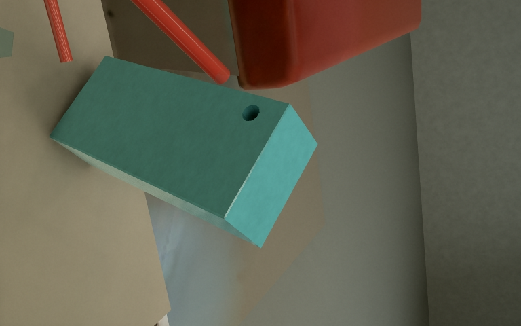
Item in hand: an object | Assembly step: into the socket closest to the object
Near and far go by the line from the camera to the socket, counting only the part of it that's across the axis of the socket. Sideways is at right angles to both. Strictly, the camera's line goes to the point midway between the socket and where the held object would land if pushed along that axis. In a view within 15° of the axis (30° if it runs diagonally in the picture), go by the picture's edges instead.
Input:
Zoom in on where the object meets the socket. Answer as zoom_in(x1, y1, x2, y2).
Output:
zoom_in(140, 10, 310, 180)
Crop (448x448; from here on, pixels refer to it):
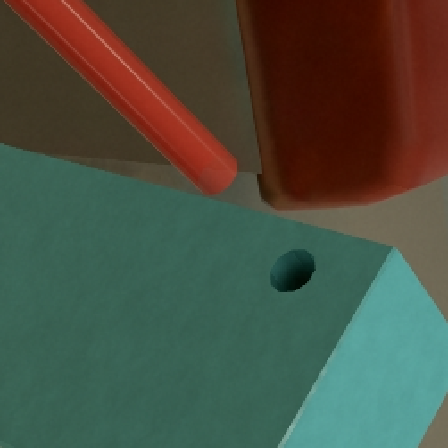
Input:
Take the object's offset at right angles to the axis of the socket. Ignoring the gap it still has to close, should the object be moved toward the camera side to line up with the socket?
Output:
No
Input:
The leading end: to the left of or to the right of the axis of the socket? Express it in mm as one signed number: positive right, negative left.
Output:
0.3
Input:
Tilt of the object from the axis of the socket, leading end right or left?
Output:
right
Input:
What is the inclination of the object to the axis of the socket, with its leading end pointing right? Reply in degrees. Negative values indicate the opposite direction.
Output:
5
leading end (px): [217, 175]
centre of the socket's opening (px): [292, 270]
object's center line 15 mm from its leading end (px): [138, 95]
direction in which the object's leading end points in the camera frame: [0.51, 0.43, 0.74]
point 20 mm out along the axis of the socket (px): [220, 181]
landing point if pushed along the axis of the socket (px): [318, 298]
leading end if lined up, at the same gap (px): [191, 146]
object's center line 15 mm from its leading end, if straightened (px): [149, 90]
